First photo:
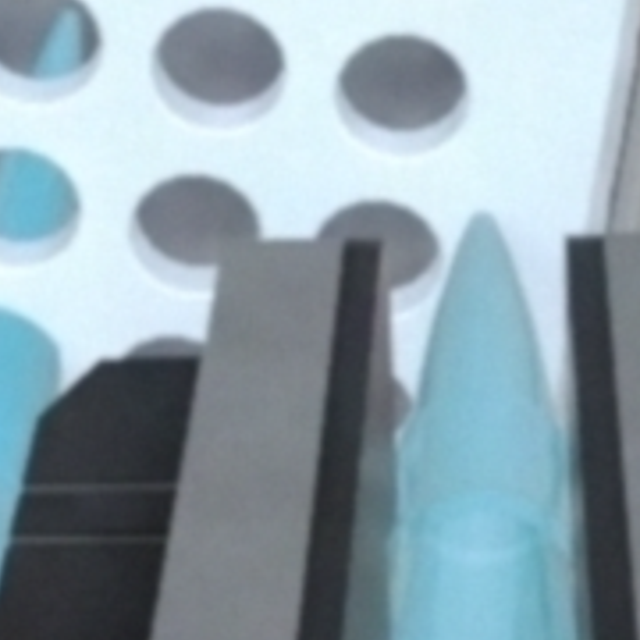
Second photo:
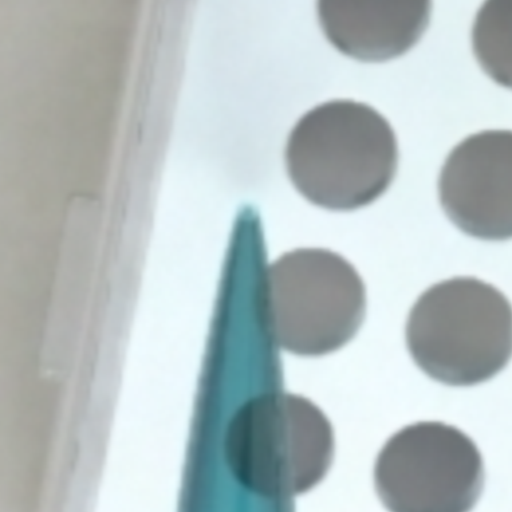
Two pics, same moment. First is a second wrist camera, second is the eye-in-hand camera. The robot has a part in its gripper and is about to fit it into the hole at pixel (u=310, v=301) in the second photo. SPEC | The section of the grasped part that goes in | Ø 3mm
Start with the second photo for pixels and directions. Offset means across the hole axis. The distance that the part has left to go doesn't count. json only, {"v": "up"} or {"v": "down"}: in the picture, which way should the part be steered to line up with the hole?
{"v": "down"}
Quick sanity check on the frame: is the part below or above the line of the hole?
Above
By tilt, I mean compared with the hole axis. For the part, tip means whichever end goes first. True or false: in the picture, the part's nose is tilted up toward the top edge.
True
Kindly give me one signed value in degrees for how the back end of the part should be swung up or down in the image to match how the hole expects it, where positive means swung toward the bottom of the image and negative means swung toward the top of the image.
-12°
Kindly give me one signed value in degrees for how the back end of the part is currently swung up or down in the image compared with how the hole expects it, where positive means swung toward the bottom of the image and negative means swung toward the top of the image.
+12°
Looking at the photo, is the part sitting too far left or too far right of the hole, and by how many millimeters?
Too far left, 4.4 mm
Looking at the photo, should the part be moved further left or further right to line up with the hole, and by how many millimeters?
Further right, 4.4 mm
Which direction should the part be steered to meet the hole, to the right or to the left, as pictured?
It should be steered to the right.
